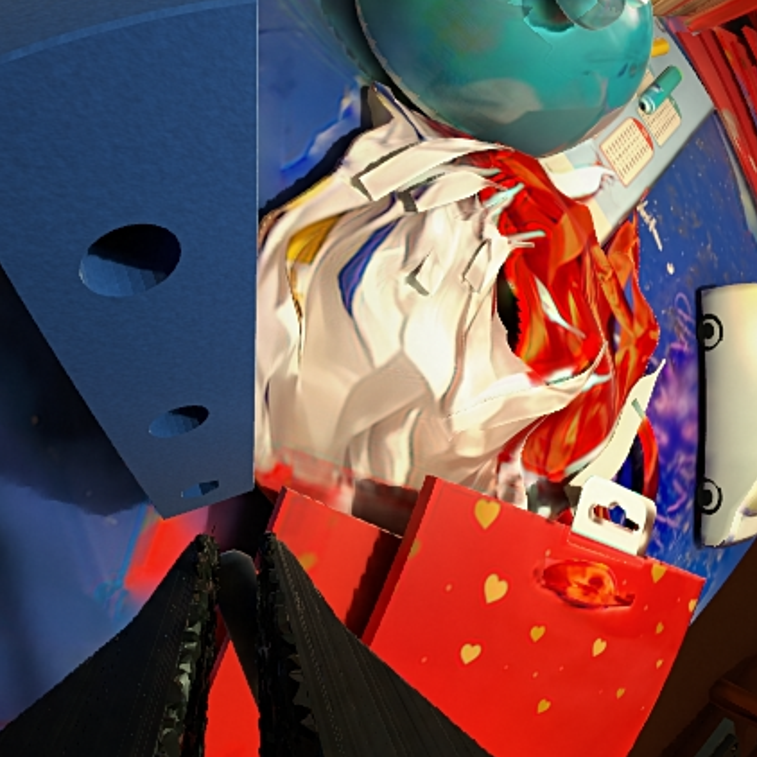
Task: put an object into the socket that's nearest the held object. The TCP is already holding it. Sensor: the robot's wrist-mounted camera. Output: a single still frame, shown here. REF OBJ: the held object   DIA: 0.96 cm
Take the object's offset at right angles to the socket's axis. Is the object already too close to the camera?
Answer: No
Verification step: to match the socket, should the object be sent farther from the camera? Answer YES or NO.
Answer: NO
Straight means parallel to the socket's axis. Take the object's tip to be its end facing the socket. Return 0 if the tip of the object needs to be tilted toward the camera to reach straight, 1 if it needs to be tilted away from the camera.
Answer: 1
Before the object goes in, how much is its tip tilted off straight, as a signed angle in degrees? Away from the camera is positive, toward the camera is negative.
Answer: -15°
